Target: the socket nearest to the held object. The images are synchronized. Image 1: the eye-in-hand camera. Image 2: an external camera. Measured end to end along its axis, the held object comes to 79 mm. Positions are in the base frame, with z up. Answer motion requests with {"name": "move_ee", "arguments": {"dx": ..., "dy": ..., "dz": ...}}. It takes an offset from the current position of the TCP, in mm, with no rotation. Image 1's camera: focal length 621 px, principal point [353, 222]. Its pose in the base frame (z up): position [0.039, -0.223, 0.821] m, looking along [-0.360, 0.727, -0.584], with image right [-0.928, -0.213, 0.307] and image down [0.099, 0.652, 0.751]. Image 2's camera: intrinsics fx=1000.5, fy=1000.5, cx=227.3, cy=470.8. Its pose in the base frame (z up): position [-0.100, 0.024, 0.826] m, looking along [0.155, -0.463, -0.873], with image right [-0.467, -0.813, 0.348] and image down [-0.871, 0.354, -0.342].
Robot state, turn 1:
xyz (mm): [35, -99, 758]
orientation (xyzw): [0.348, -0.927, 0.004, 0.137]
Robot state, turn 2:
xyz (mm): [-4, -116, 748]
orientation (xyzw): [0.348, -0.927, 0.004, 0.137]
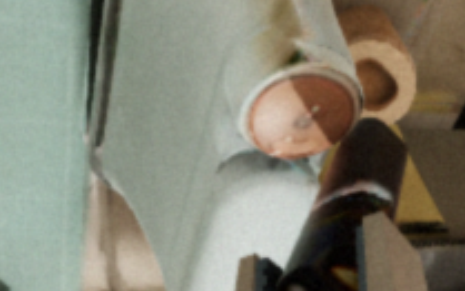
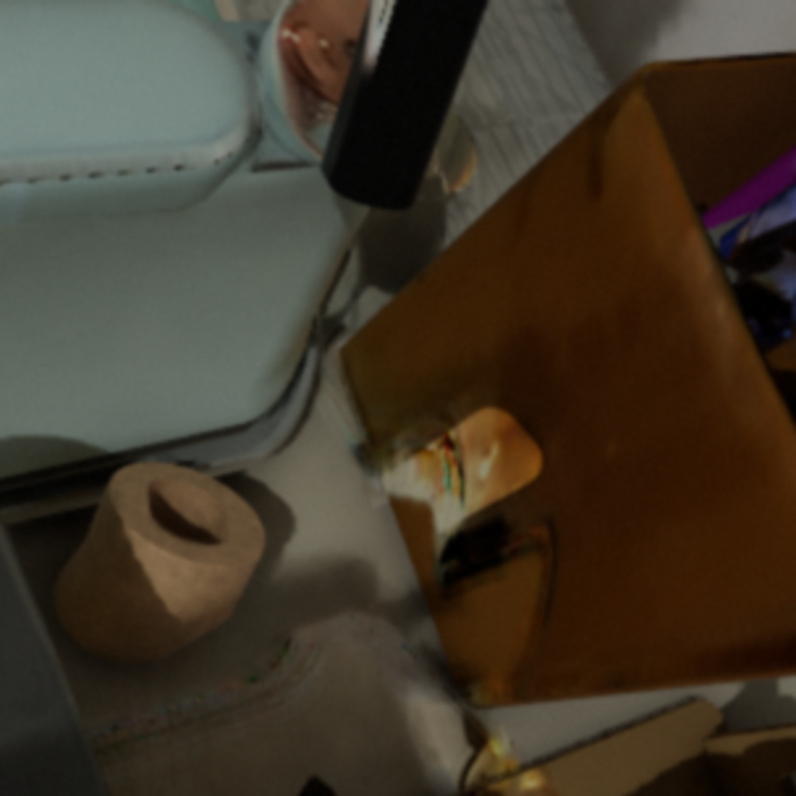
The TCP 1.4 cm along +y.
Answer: {"name": "move_ee", "arguments": {"dx": 0, "dy": 14, "dz": 0}}

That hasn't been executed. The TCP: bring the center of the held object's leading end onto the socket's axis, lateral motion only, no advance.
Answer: {"name": "move_ee", "arguments": {"dx": 6, "dy": 0, "dz": -3}}

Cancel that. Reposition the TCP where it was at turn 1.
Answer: {"name": "move_ee", "arguments": {"dx": 39, "dy": 17, "dz": 10}}
